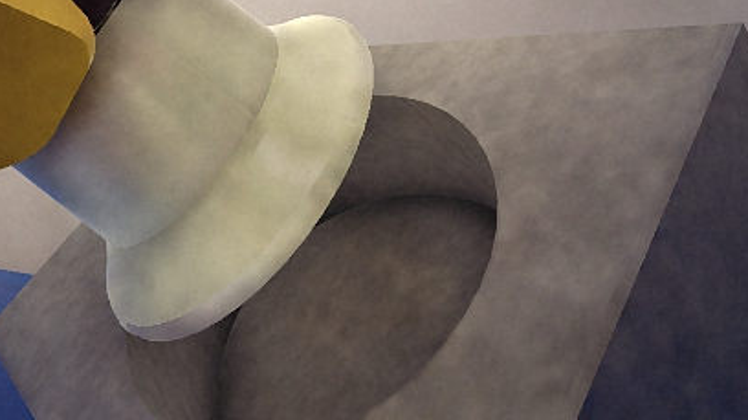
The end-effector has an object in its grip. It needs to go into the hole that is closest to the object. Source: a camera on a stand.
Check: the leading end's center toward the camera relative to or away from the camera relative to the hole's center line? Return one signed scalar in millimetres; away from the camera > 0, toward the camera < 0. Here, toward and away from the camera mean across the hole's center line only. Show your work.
Leading end at (232,165), hole at (284,236)
Gap along the axis ≈ 6.4 mm
Pushed straight in, it lands at (259,198)
Its miss has a component of 45.3 px away from the camera
Scale that way ≈ 4.64 px/mm
Offset = 45.3 / 4.64 = 9.8 mm
So: 9.8
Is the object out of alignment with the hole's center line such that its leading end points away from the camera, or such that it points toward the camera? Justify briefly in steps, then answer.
If it were straight, the object would be seen about 61° from end-on
It's seen about 66° from end-on
Its tail end leans 66 - 61 = 5° away from the camera, so its leading end points toward the camera
So: Toward
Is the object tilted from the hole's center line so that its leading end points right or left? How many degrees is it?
Right, 12 degrees
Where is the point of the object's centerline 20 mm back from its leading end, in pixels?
(118,77)
